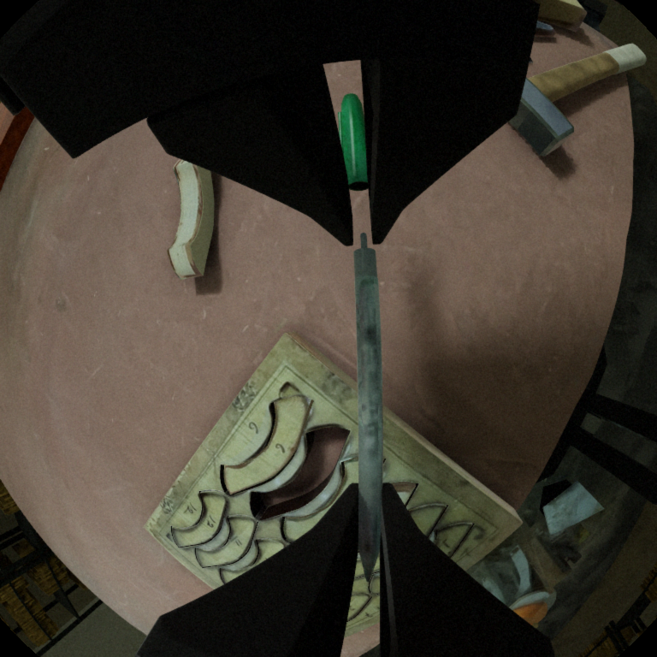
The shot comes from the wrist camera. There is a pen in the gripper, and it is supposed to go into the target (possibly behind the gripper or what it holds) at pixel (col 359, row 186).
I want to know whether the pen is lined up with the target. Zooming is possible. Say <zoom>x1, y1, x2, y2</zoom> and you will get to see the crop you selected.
<zoom>220, 100, 470, 350</zoom>
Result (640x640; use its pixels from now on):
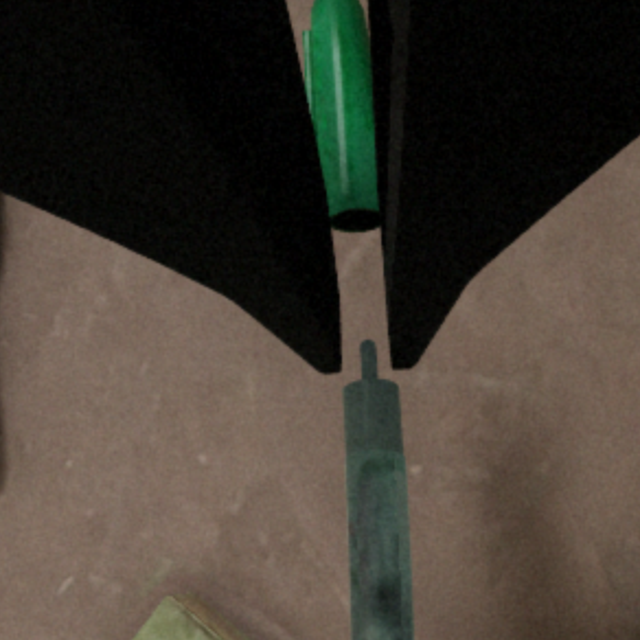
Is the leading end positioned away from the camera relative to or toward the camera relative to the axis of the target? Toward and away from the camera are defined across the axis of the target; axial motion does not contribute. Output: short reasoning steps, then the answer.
Leading end at [367, 340], target at [356, 220]
Gap along the axis ≈ 21.0 mm
Pushed straight in, it lands at [356, 197]
Its miss has a component of 23.0 px toward the camera
Scale that way ≈ 3.05 px/mm
Offset = 23.0 / 3.05 = 7.5 mm
=> toward
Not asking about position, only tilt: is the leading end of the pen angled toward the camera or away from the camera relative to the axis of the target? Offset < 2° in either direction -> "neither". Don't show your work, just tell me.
away
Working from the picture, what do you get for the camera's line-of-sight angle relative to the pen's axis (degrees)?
63°
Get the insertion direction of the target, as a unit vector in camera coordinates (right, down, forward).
[-0.04, -1.00, -0.02]
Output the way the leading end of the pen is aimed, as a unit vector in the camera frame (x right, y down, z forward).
[-0.02, -0.99, 0.16]
